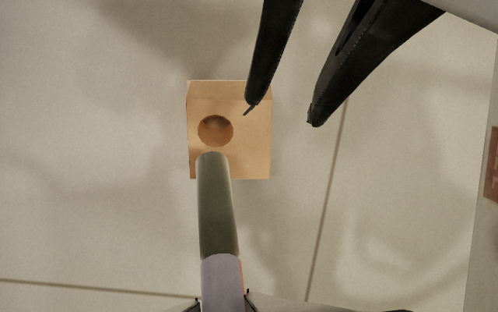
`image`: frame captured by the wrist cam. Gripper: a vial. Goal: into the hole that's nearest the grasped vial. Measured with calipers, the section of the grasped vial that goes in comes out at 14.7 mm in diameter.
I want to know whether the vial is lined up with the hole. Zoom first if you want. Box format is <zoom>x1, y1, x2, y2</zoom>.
<zoom>110, 120, 300, 310</zoom>
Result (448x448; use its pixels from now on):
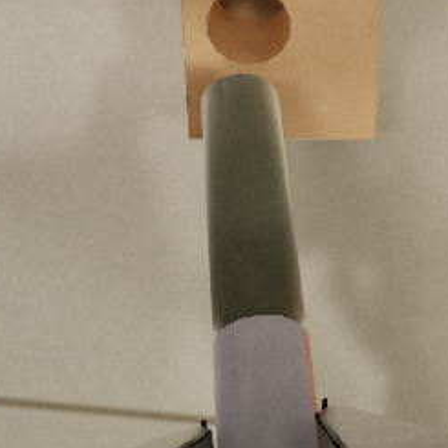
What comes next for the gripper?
Swing the vial's tail end 8° left and 14° towards the camera, pivoting on its leading end. Then slide it straight in.
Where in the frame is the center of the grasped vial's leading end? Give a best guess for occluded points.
(239, 99)
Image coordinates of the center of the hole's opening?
(248, 26)
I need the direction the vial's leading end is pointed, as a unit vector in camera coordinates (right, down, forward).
[-0.12, -0.67, 0.73]
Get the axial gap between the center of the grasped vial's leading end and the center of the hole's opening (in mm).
32.3
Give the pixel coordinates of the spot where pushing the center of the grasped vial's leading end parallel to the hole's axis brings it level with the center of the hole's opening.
(247, 24)
